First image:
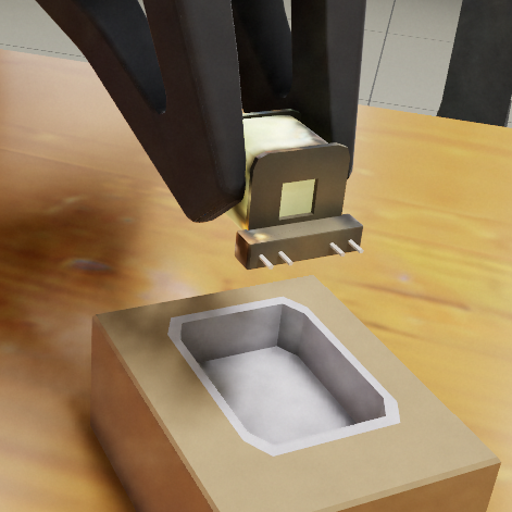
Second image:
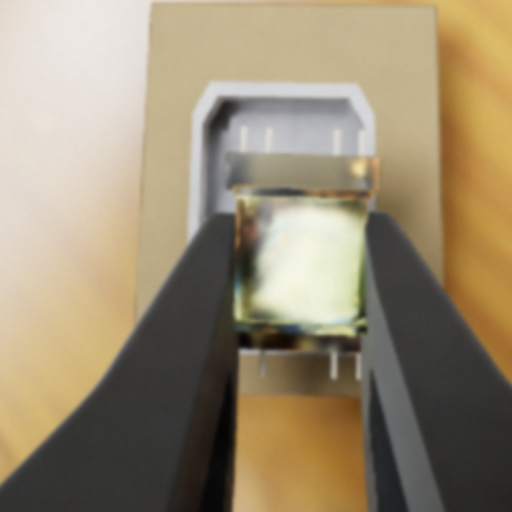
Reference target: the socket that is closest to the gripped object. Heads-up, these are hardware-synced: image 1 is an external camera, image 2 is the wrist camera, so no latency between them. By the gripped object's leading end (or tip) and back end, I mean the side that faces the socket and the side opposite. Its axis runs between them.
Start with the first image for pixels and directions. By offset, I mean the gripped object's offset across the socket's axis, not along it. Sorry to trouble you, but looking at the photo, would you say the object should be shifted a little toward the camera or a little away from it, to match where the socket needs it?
toward

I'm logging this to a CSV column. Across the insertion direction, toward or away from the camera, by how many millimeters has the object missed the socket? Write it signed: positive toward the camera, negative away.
-1.0

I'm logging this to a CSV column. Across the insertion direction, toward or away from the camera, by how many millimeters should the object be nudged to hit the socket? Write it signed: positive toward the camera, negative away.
1.0

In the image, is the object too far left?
Yes

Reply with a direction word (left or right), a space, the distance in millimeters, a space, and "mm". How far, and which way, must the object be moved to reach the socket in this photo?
right 3.8 mm

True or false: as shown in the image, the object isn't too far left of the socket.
False

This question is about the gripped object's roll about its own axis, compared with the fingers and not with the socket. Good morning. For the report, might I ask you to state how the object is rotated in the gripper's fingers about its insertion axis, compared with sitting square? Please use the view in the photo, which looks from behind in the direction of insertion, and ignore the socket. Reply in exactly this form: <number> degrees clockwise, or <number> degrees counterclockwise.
2 degrees clockwise
